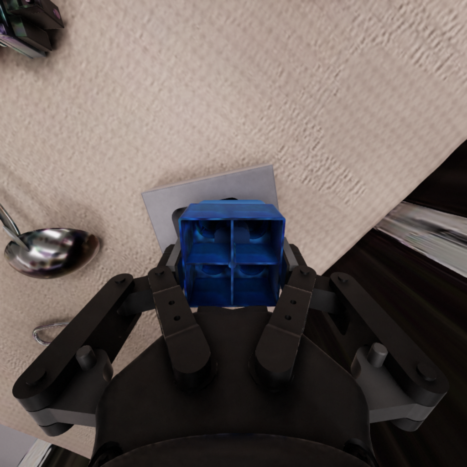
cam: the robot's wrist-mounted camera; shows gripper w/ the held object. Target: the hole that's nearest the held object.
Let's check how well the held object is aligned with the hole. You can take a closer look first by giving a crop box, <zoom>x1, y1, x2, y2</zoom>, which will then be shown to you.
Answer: <zoom>130, 170, 320, 360</zoom>
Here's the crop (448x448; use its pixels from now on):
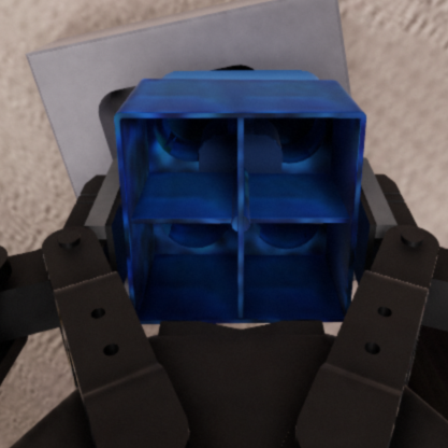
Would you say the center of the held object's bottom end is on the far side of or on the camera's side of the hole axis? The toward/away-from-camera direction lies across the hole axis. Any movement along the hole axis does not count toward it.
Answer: Camera's side
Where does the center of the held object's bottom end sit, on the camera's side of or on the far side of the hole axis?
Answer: Camera's side
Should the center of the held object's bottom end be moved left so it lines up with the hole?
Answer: Yes
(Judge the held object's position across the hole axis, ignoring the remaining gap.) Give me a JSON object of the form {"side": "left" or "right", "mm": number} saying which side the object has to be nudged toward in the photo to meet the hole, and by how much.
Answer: {"side": "left", "mm": 16.3}
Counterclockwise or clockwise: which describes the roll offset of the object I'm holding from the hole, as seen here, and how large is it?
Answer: Clockwise, 11.8°.
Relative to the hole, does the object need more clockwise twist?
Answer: No.
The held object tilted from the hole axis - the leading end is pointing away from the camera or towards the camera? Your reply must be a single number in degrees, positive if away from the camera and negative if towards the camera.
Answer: 0.5
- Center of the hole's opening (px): (195, 158)
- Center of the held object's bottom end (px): (240, 152)
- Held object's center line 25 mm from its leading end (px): (240, 178)
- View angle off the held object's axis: 20.1 deg
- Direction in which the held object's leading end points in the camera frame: [-0.01, -0.34, 0.94]
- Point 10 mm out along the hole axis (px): (192, 168)
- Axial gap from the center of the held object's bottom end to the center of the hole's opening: 0.9 mm
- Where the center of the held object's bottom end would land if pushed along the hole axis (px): (240, 151)
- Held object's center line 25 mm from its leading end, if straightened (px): (240, 179)
